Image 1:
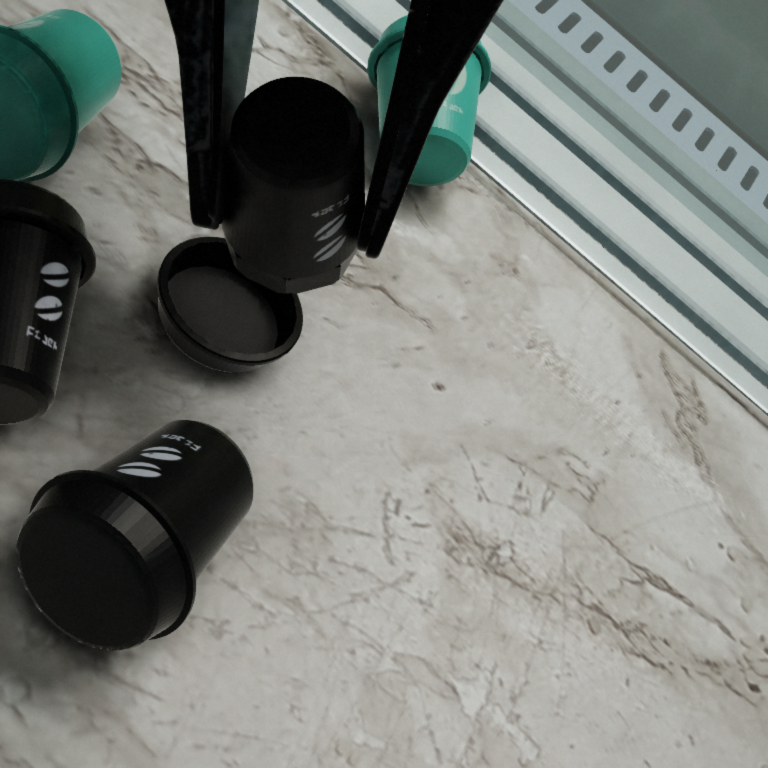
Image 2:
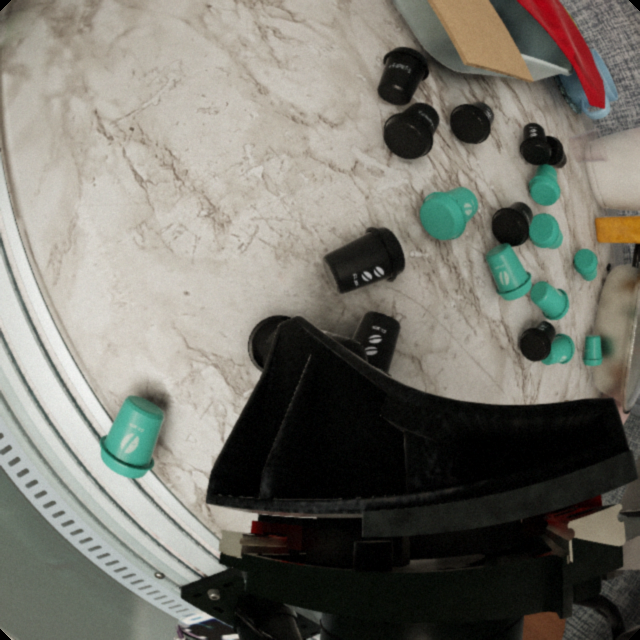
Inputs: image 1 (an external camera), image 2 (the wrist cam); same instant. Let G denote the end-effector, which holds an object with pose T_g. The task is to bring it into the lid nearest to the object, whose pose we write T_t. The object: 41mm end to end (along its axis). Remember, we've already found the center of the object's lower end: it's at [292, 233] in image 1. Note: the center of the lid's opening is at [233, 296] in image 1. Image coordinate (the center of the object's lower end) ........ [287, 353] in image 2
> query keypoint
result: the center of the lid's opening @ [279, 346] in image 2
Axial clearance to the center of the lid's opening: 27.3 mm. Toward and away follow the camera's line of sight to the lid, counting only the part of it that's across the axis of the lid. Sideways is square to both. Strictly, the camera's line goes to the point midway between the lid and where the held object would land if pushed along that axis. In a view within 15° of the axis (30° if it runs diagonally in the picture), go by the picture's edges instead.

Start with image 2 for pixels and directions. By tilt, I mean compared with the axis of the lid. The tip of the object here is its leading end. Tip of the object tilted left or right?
Left
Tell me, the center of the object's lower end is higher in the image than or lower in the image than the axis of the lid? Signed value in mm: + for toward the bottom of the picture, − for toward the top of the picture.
-3
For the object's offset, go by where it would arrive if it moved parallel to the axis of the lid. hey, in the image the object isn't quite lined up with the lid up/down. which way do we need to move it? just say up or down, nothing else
down
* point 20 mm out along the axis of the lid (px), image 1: [267, 244]
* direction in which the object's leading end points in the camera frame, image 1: [-0.09, 0.39, 0.92]
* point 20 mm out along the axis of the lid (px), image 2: [287, 355]
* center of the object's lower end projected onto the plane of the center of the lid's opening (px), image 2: [276, 341]
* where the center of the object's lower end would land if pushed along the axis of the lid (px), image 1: [244, 305]
